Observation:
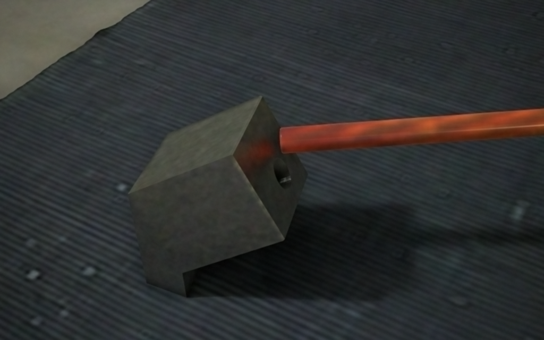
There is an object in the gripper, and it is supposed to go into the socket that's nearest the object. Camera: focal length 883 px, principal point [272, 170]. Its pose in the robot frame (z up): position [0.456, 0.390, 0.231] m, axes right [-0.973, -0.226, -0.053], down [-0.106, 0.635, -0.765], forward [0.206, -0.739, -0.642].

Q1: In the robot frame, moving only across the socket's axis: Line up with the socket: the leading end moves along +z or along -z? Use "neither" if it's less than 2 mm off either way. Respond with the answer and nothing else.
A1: -z
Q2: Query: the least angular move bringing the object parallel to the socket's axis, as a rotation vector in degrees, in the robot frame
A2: [-4, 23, -5]
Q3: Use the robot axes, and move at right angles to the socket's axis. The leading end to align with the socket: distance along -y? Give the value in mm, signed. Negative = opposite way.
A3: -5
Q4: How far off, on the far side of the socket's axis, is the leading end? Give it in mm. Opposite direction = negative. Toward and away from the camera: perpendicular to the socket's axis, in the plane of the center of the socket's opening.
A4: 0
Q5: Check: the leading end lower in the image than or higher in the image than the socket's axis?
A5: higher
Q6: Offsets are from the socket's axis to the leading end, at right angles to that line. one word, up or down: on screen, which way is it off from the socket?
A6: up
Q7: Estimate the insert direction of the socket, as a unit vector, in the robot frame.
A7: [0.88, 0.07, -0.47]
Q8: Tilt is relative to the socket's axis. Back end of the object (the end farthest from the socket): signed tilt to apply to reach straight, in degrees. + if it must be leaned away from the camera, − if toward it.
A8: -18°
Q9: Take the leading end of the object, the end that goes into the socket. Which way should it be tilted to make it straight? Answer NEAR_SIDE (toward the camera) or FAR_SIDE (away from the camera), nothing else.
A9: FAR_SIDE
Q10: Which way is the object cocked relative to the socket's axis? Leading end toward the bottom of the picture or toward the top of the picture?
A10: up
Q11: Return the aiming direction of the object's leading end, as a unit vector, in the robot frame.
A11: [0.98, 0.17, -0.08]
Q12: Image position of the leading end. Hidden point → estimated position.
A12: [281, 140]
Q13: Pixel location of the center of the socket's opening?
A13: [282, 173]
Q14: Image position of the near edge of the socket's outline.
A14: [275, 176]
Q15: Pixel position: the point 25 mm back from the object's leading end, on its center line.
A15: [356, 135]
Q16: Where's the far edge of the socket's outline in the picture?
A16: [288, 170]
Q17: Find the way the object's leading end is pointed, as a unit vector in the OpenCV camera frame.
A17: [-0.99, 0.07, 0.13]
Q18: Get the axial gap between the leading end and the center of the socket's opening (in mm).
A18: 4
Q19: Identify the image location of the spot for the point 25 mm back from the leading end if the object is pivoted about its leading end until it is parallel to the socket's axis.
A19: [348, 115]
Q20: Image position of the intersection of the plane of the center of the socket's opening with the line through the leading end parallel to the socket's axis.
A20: [271, 144]
